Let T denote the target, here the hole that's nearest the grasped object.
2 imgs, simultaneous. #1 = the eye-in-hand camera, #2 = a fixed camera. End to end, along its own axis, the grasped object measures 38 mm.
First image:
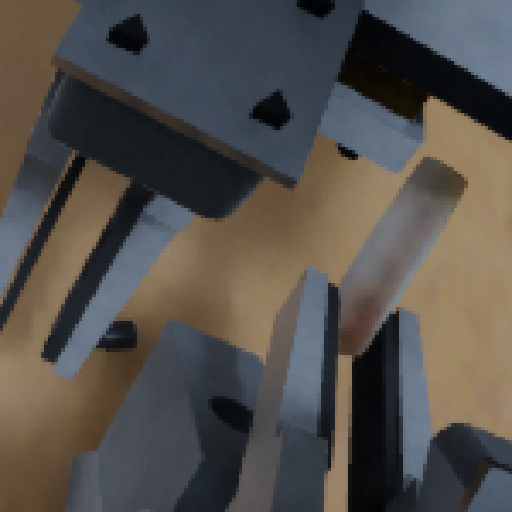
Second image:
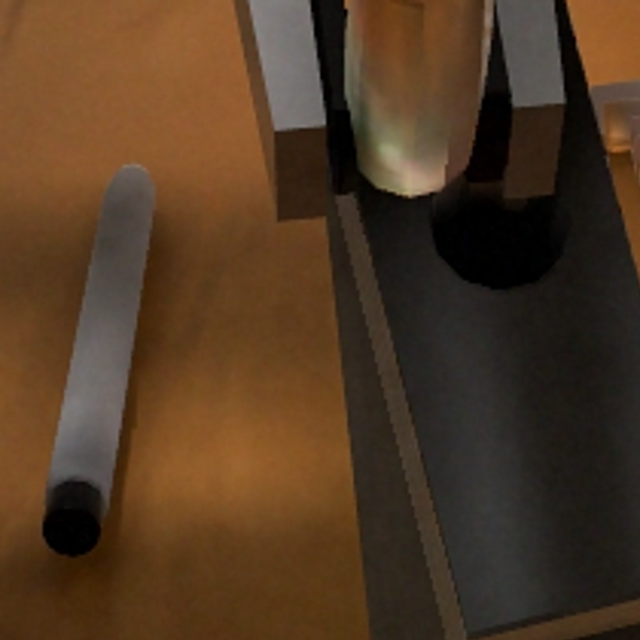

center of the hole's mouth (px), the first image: [238, 416]
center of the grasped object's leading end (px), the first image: [336, 342]
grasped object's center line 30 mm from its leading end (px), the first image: [422, 208]
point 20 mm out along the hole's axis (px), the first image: [290, 329]
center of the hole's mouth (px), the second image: [500, 219]
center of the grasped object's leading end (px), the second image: [410, 141]
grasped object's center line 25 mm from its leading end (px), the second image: [420, 14]
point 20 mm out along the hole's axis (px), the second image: [512, 165]
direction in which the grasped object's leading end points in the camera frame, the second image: [-0.03, 0.25, 0.97]
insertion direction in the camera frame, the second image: [-0.02, 0.13, 0.99]
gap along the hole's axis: 22.5 mm
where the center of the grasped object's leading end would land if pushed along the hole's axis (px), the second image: [405, 203]
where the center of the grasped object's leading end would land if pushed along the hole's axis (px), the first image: [277, 439]
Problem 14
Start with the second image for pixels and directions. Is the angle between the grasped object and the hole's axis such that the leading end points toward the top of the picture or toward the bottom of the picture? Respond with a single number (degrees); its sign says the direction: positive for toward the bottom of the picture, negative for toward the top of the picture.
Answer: 7
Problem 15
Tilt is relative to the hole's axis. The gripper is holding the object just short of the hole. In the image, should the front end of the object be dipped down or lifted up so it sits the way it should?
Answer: up
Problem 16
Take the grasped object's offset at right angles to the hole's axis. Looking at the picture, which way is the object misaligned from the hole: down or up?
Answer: Up
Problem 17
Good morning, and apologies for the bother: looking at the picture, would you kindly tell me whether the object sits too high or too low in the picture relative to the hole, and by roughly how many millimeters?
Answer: Too high, by 1.3 mm
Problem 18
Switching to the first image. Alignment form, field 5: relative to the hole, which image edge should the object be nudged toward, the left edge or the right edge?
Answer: Left edge
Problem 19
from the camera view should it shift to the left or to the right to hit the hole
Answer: to the left
